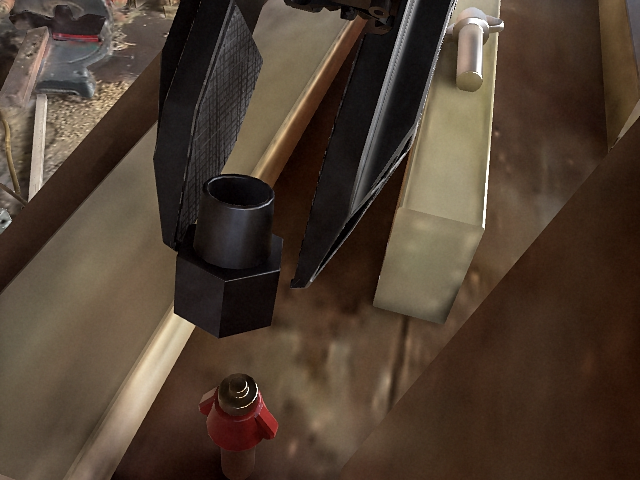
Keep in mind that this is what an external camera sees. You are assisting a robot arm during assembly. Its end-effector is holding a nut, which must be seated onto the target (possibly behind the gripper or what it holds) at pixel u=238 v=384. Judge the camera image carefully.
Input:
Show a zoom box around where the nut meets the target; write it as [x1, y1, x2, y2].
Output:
[100, 140, 370, 410]
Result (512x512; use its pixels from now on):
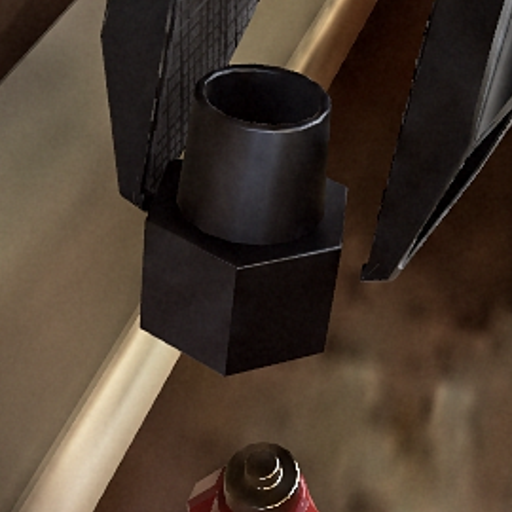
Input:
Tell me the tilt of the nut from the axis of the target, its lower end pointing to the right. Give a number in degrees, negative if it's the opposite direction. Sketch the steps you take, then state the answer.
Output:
Lower end at (239, 309)
30 mm back along its center line: (263, 93)
If it were straight, that would be at (235, 128)
The difference has a component of 28.6 px to the right
At about 9.62 px/mm, that's 28.6 / 9.62 = 3.0 mm
Its rear end leans asin(3.0 / 30) = 6° that way, so its lower end points to the left
So: -6
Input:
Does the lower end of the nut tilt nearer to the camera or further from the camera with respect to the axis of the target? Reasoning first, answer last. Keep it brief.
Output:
If it were straight, the nut would be seen about 38° from end-on
It's seen about 51° from end-on
Its rear end leans 51 - 38 = 13° further from the camera, so its lower end points nearer to the camera
So: nearer
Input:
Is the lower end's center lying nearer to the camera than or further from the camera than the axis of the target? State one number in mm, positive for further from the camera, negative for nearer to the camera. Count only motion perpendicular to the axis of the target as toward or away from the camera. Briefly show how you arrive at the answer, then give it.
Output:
Lower end at (239, 309), target at (262, 462)
Gap along the axis ≈ 31.8 mm
Pushed straight on, it lands at (242, 445)
Its miss has a component of 17.9 px further from the camera
Scale that way ≈ 6.21 px/mm
Offset = 17.9 / 6.21 = 2.9 mm
So: 2.9
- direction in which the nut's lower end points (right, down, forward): [-0.18, 0.83, 0.53]
